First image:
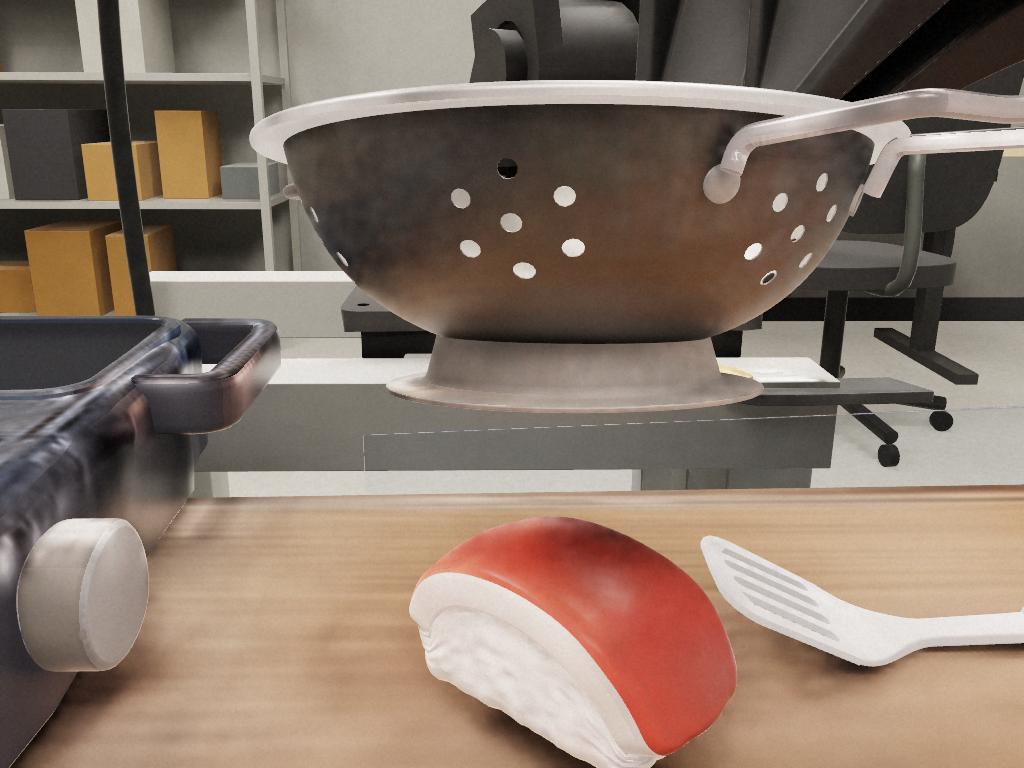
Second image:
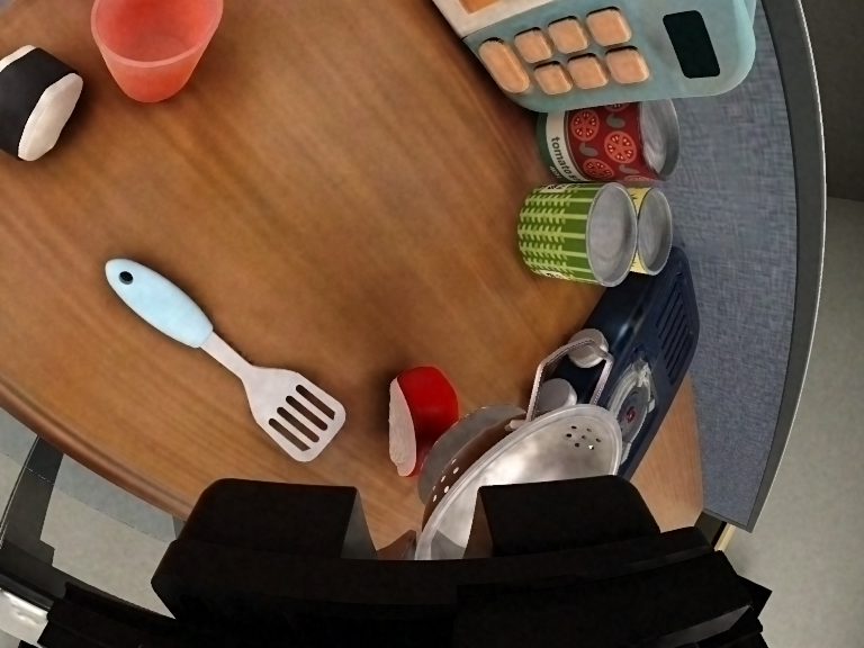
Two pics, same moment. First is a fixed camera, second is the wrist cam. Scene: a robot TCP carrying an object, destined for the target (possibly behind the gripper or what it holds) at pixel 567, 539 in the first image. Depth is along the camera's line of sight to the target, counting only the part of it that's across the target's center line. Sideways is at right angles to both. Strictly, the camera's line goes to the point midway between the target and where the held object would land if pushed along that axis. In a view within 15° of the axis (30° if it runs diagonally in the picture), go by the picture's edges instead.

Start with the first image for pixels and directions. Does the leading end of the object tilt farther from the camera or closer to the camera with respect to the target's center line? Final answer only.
Closer
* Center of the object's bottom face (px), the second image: (479, 462)
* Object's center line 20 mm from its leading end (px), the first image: (573, 264)
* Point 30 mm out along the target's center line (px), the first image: (571, 374)
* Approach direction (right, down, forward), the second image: [-0.58, -0.20, 0.79]
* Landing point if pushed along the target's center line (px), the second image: (440, 437)
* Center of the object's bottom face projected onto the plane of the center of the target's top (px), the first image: (568, 545)
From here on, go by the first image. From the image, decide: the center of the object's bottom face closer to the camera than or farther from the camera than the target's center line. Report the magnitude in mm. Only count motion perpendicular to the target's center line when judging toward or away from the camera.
2 mm closer
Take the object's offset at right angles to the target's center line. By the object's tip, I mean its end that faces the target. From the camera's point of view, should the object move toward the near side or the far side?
Toward the far side.
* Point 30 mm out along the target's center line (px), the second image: (478, 468)
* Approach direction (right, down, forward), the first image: [0.00, 0.96, 0.29]
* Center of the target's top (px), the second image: (437, 441)
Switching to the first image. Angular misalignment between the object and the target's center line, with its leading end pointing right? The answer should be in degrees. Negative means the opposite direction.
+1
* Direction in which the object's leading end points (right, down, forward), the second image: [-0.46, -0.33, 0.82]
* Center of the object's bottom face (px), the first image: (572, 388)
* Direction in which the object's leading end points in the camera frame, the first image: [-0.01, 0.99, 0.11]
